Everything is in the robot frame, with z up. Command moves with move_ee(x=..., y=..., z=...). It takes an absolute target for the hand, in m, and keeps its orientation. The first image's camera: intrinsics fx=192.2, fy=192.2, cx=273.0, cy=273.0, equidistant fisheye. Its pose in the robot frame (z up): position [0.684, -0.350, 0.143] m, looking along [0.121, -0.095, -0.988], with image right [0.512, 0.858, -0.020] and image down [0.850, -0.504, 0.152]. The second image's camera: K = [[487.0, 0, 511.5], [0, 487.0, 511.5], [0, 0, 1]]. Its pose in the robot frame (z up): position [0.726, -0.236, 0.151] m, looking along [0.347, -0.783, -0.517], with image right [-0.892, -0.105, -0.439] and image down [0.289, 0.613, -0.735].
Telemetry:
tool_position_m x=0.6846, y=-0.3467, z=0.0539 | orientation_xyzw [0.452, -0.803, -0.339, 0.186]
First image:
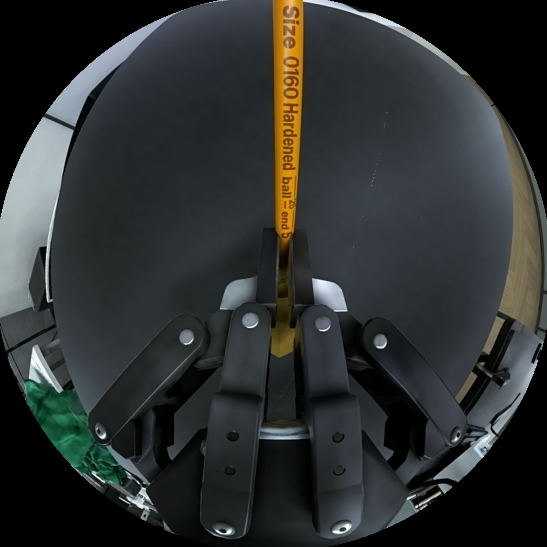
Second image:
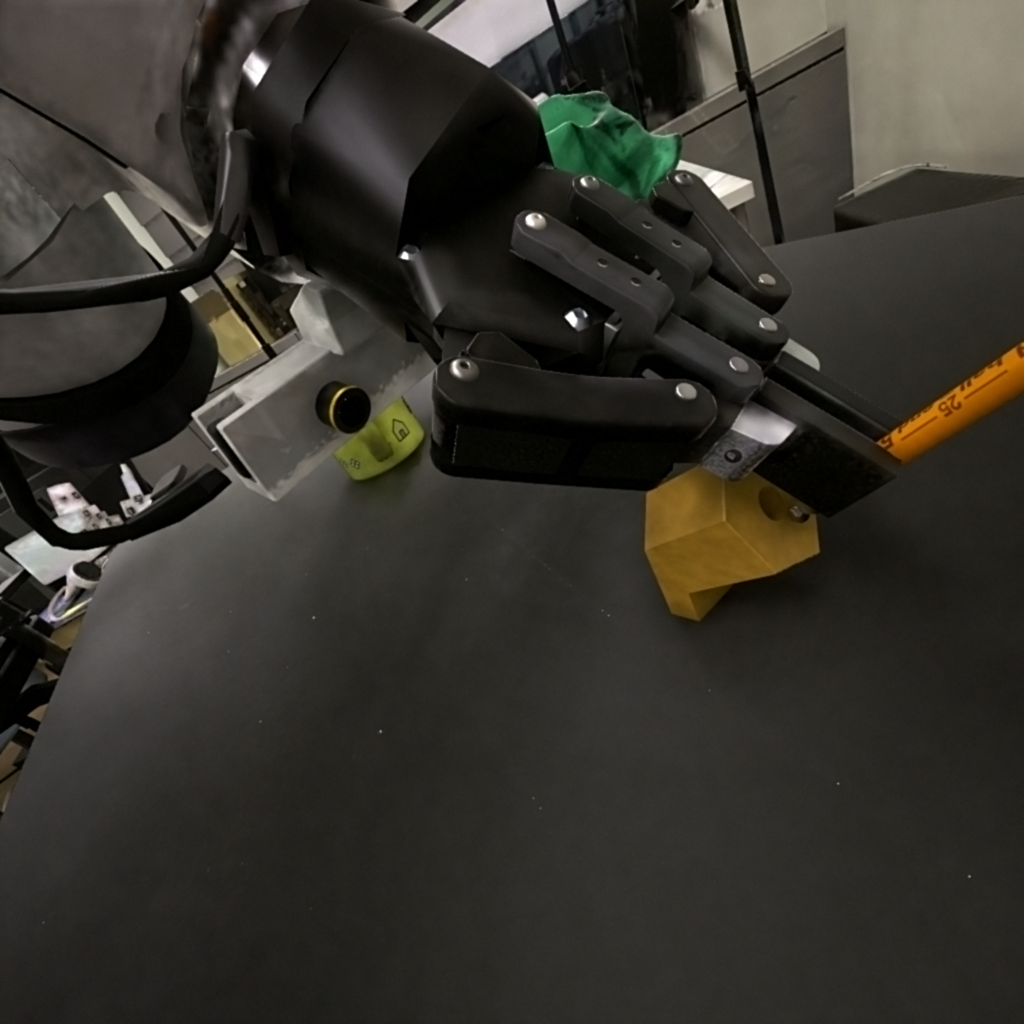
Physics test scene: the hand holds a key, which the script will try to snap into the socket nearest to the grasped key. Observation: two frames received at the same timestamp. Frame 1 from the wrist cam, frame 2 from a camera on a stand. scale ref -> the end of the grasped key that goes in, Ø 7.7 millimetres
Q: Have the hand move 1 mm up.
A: move_ee(x=0.6846, y=-0.3467, z=0.0549)
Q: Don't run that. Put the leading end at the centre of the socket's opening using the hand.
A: move_ee(x=0.6889, y=-0.3498, z=0.0580)
